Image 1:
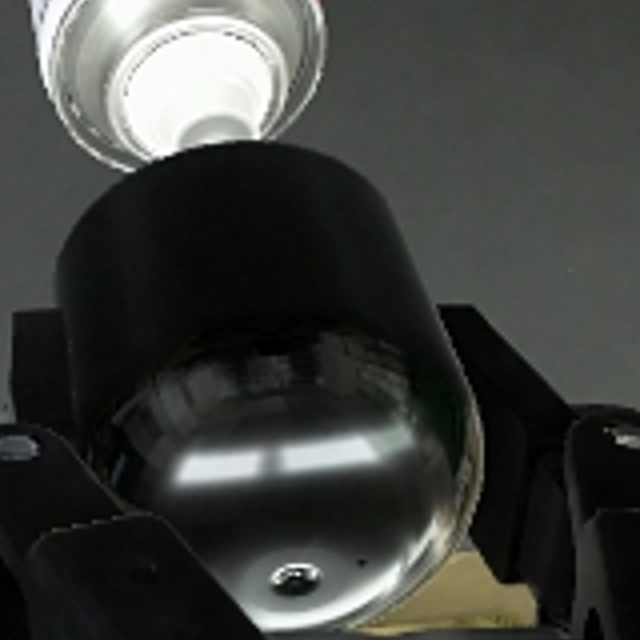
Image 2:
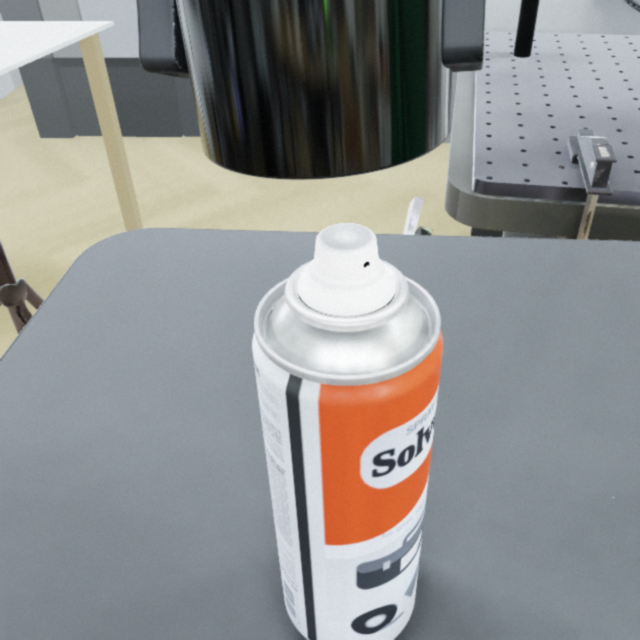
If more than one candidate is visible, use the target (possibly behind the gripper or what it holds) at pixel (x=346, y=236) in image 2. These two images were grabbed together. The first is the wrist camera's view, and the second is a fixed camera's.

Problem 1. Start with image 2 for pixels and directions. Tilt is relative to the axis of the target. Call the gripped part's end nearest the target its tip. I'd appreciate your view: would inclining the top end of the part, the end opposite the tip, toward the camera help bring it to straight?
Yes

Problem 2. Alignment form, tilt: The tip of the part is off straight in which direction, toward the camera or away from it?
The tip is off straight by 4° toward the camera.

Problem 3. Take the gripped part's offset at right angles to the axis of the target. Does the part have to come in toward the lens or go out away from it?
out

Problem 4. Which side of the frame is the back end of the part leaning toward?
Left

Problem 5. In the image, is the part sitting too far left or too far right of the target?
Left

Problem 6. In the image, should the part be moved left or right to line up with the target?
Right

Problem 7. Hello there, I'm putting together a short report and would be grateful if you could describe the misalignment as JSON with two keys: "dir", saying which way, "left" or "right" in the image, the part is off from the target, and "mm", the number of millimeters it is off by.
{"dir": "left", "mm": 4}
